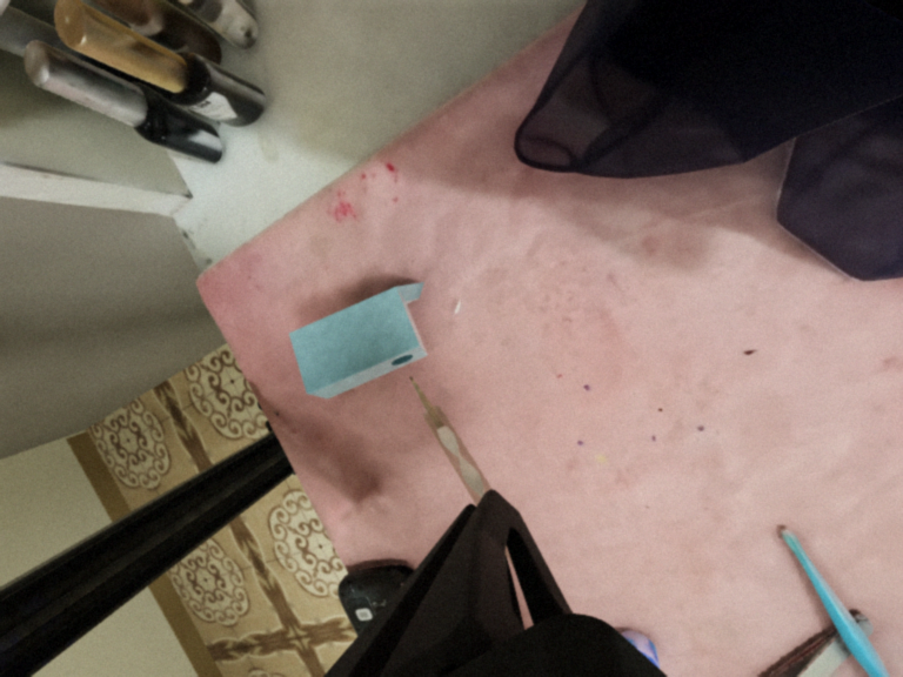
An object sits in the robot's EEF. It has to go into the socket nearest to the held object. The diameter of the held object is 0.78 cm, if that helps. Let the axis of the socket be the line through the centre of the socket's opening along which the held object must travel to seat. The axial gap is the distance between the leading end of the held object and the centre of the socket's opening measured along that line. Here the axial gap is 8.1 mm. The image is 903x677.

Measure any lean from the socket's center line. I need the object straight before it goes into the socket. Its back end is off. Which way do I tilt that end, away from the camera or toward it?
Away from the camera.
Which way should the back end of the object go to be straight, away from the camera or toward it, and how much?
Away from the camera, 10 degrees.
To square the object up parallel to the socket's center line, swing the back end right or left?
Left
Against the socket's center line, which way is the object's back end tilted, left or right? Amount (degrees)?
Right, 9°
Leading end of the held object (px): (410, 376)
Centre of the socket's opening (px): (402, 360)
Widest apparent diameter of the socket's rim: 23 px
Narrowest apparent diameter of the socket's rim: 6 px
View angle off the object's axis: 67°
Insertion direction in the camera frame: [-0.38, -0.88, 0.28]
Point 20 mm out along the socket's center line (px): (419, 404)
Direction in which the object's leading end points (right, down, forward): [-0.53, -0.74, 0.41]
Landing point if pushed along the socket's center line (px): (403, 359)
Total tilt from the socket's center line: 13°
